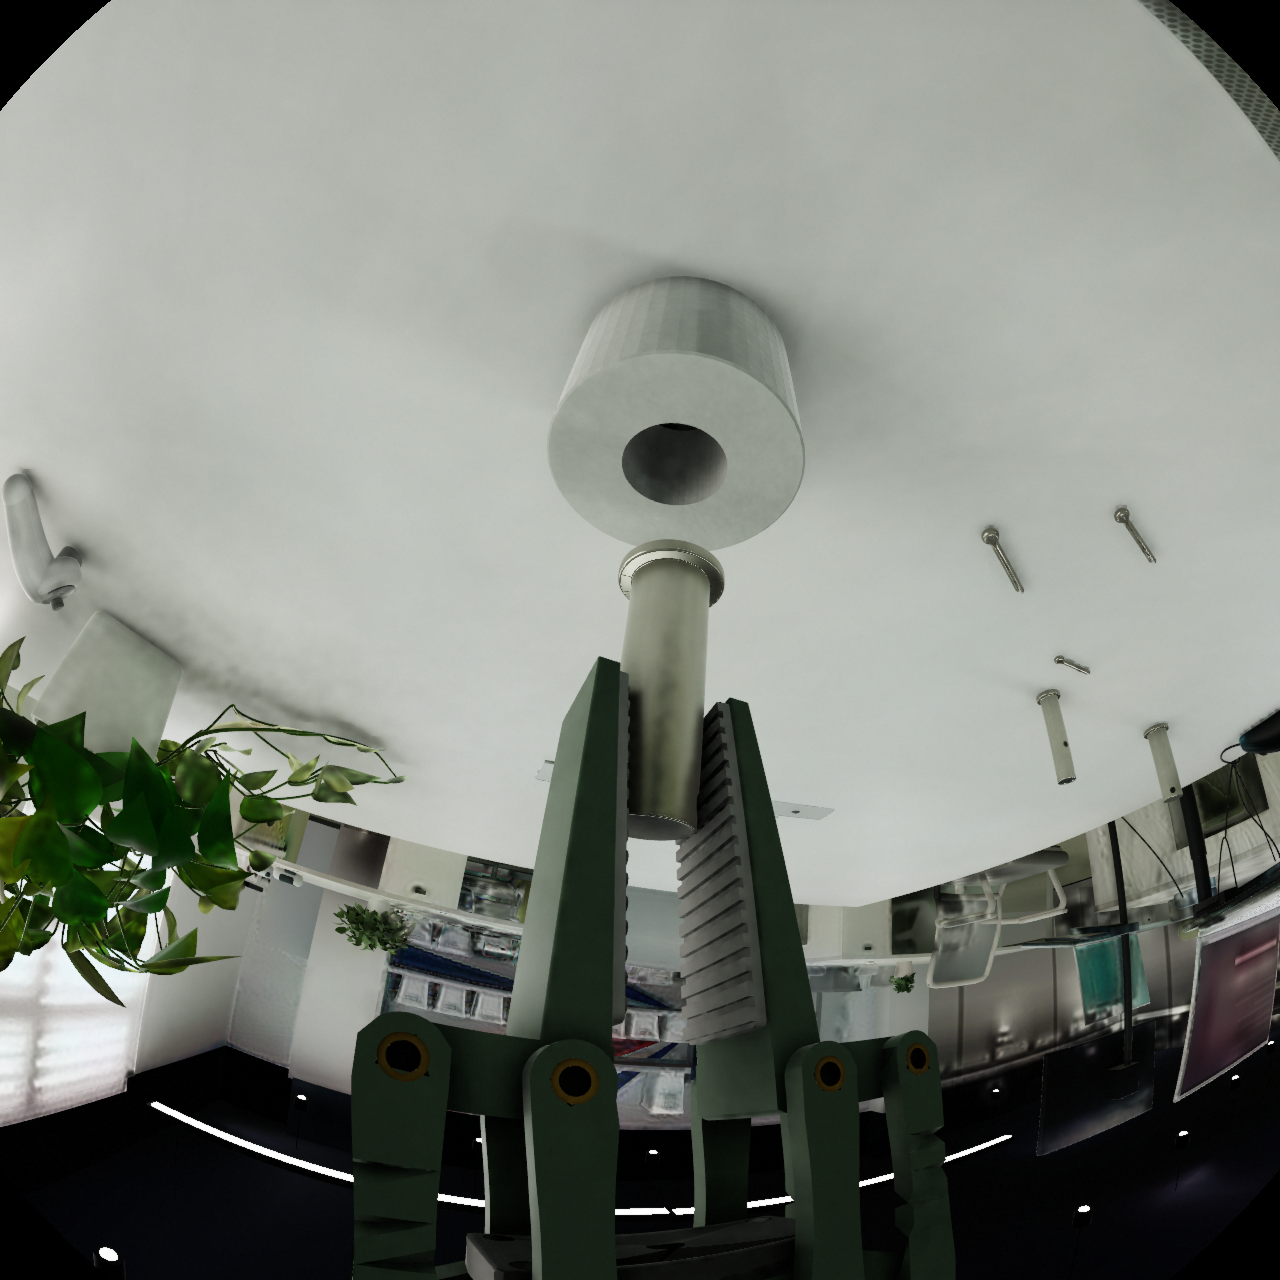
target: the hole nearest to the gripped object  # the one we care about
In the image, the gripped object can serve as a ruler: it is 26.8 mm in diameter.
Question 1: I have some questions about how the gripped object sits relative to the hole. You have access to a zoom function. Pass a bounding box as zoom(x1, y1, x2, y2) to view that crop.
zoom(280, 300, 930, 950)
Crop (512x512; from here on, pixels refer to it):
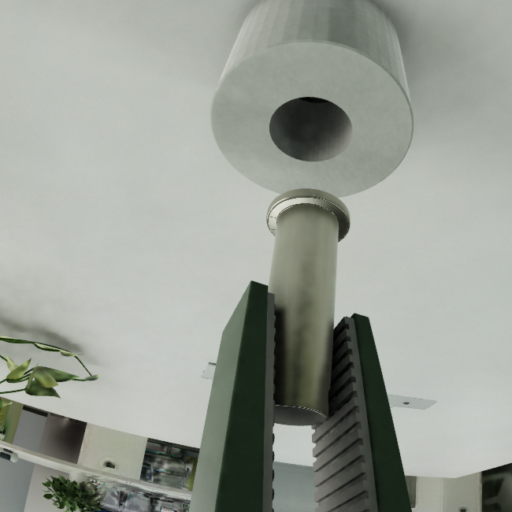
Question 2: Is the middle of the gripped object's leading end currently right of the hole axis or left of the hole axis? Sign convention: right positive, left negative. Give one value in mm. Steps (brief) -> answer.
Leading end at (308, 216), hole at (310, 131)
Gap along the axis ≈ 29.7 mm
Pushed straight in, it lands at (314, 155)
Its miss has a component of 5.8 px right
Scale that way ≈ 2.81 px/mm
Offset = 5.8 / 2.81 = 2.1 mm
Answer: 2.1
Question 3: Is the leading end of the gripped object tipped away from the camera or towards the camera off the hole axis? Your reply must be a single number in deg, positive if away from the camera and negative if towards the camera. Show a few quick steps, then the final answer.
Leading end at (308, 216)
50 mm back along its center line: (294, 361)
If it were straight, that would be at (294, 361)
The difference has a component of 0.0 px towards the camera
At about 1.42 px/mm, that's 0.0 / 1.42 = 0.0 mm
Its back end leans asin(0.0 / 50) = 0° that way
Answer: 0
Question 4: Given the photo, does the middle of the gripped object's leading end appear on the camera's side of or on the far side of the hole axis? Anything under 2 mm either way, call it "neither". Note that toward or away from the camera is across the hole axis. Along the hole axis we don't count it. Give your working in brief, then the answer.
Leading end at (308, 216), hole at (310, 131)
Gap along the axis ≈ 29.7 mm
Pushed straight in, it lands at (314, 155)
Its miss has a component of 23.9 px away from the camera
Scale that way ≈ 2.12 px/mm
Offset = 23.9 / 2.12 = 11.3 mm
Answer: Far side
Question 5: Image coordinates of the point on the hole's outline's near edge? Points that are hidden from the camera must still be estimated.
(313, 97)
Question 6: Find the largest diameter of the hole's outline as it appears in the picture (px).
83 px
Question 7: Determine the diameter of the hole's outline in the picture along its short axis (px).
64 px
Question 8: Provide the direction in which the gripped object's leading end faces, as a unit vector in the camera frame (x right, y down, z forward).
[0.10, -0.82, 0.56]
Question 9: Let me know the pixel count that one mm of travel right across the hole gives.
2.9
